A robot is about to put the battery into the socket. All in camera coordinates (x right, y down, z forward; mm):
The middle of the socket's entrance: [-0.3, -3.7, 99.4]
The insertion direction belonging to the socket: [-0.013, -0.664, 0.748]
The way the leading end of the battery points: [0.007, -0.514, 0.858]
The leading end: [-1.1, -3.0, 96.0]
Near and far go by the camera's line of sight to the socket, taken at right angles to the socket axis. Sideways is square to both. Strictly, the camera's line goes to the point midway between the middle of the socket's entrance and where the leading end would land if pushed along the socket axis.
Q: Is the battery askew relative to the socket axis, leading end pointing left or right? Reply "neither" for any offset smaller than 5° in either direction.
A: neither

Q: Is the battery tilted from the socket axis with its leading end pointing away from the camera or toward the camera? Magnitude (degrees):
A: away, 10.7°

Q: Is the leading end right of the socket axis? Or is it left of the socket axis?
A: left

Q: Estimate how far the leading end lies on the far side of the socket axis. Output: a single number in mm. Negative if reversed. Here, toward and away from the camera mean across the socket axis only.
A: -1.7
